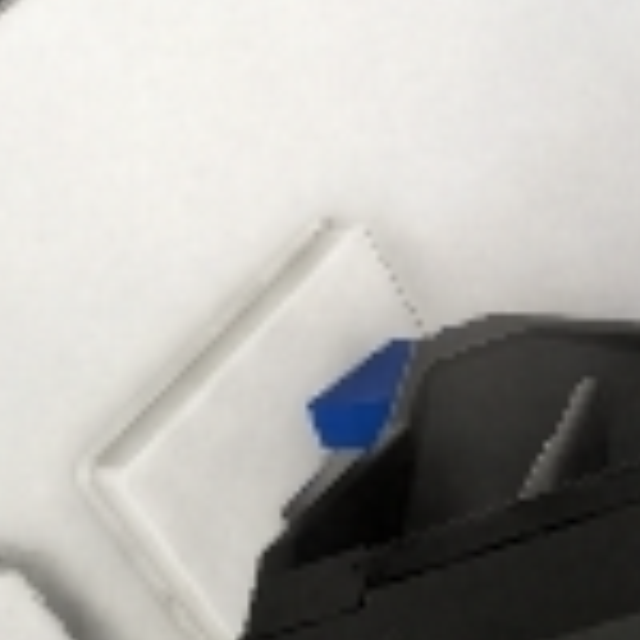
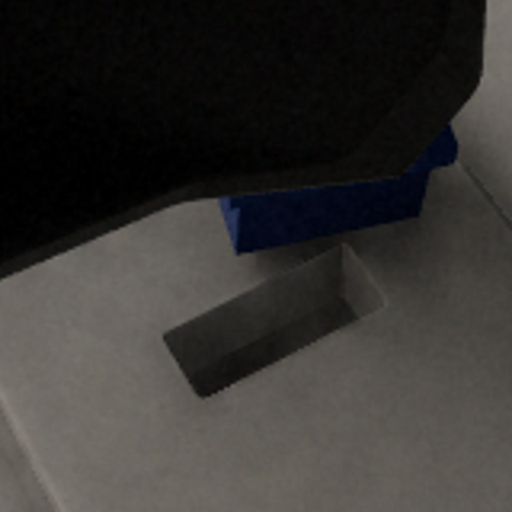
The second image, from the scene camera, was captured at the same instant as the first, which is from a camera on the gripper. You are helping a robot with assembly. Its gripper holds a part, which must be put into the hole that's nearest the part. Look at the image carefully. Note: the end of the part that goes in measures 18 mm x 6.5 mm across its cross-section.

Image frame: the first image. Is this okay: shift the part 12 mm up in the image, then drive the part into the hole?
No. That move goes the wrong way. Tilt the part's rear end 4° down in the image and 3° toward the camera, pivoting on its leading end. Roll it 13° counterclockwise, as seen from its rear end. Shift the part 12 mm down in the image. Then push it straight in.

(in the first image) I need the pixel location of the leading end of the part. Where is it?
[357, 392]

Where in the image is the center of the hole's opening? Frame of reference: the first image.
[339, 481]

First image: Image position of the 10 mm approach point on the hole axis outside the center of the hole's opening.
[390, 492]

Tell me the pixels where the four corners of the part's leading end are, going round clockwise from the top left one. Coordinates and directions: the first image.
[305, 404], [391, 339], [406, 381], [322, 448]

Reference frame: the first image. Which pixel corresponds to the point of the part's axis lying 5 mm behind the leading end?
[384, 393]

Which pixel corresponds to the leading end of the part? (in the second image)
[319, 208]

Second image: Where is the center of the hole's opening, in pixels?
[275, 318]

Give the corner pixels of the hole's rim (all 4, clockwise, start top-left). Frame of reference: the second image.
[161, 334], [346, 241], [389, 302], [200, 400]

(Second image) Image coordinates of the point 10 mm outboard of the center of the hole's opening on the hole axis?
[274, 263]

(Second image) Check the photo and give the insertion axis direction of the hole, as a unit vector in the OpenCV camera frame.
[0.00, 0.47, 0.88]

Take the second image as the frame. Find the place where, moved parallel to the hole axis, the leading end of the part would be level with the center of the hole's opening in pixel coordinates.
[319, 212]

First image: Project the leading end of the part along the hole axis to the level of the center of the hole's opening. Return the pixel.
[353, 391]
